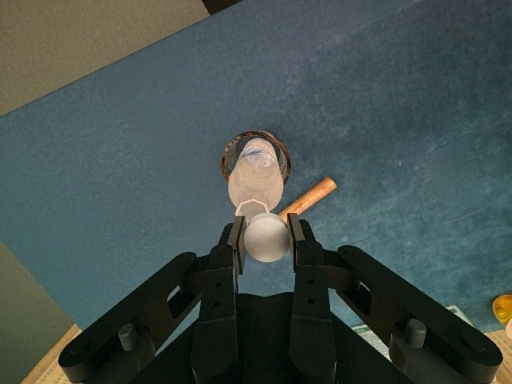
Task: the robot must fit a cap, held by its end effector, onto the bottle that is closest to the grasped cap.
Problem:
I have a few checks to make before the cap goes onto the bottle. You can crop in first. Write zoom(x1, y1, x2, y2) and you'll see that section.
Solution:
zoom(210, 140, 330, 260)
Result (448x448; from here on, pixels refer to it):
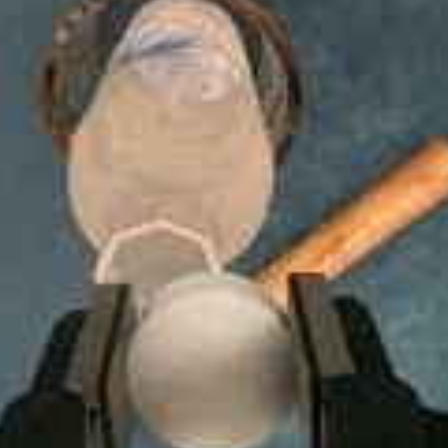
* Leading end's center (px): [213, 350]
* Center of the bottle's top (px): [159, 279]
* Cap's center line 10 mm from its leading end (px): [212, 366]
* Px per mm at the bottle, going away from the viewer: 4.7
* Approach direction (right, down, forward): [0.03, -0.36, 0.93]
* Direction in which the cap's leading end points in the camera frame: [0.06, -0.11, 0.99]
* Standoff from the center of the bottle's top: 6.4 mm
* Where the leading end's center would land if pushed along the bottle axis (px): [213, 332]

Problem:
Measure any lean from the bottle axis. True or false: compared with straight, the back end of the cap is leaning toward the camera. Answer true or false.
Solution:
true

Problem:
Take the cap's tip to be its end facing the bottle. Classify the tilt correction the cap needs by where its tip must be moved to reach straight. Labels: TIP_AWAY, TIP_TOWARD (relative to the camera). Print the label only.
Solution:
TIP_TOWARD

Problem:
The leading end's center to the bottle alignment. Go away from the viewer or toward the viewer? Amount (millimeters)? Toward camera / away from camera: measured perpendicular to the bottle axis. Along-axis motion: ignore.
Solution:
Toward, 11.3 mm

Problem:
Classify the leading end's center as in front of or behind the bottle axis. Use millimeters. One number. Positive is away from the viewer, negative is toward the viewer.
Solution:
11.3
